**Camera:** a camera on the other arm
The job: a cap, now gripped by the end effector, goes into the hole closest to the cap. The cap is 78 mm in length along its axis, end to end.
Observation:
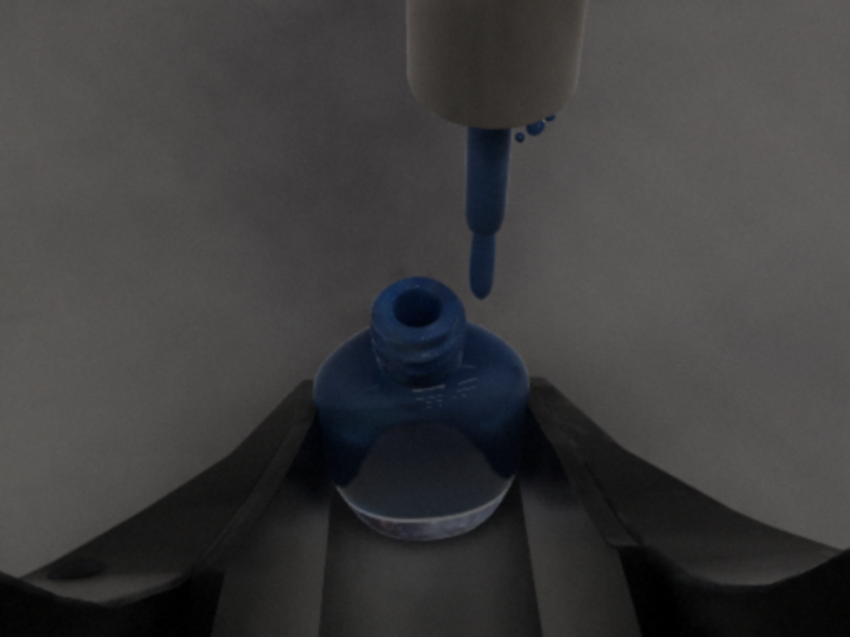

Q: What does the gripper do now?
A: Shift the cap 8 mm to the left. Then guide it straight in.
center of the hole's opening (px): [417, 307]
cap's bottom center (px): [480, 295]
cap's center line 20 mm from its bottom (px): [486, 181]
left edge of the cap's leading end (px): [470, 295]
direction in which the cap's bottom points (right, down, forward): [0.02, 0.61, 0.79]
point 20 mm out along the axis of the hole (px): [413, 199]
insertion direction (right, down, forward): [0.01, 0.59, 0.81]
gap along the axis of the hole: 2 mm
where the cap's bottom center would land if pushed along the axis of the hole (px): [480, 303]
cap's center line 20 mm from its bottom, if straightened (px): [488, 184]
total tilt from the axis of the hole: 1°
